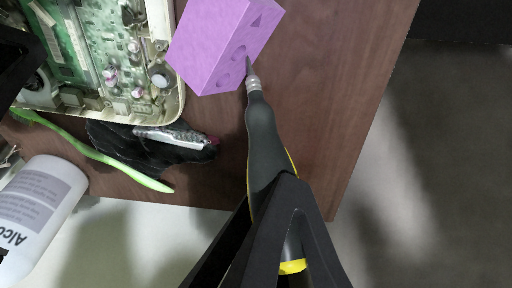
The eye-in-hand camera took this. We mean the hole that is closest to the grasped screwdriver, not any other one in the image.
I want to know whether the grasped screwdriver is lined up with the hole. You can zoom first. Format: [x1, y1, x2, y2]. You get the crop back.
[200, 10, 300, 110]
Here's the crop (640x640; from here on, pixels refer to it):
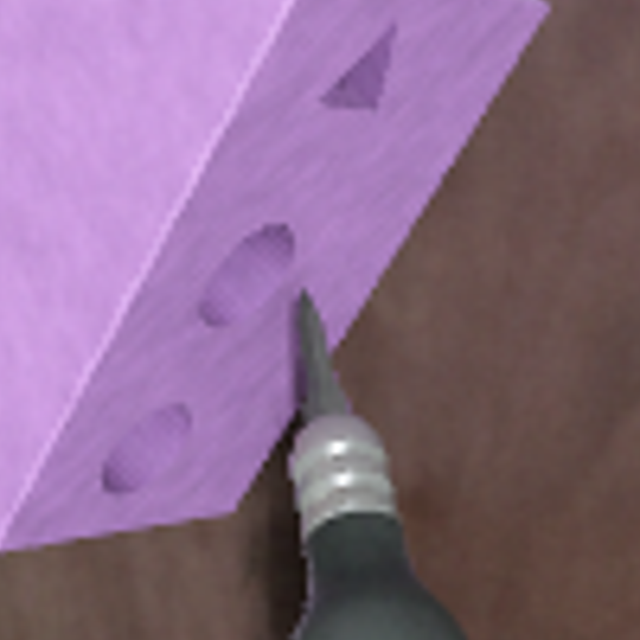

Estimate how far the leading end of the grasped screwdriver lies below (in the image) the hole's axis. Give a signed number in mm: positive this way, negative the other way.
-2.5

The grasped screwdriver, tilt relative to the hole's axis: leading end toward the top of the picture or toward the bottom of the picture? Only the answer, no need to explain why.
Up

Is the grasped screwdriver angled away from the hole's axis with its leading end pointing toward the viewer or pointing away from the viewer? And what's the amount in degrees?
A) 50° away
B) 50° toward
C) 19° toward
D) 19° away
D
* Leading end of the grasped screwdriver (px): (304, 292)
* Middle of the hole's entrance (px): (248, 277)
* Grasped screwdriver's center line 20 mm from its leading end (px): (343, 487)
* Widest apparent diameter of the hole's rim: 126 px
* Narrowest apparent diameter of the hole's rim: 60 px
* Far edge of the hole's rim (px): (269, 297)
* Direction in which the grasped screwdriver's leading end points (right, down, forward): [-0.17, -0.90, 0.39]
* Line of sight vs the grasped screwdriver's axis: 50°
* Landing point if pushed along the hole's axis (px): (268, 256)
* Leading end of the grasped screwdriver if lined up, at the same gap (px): (283, 312)
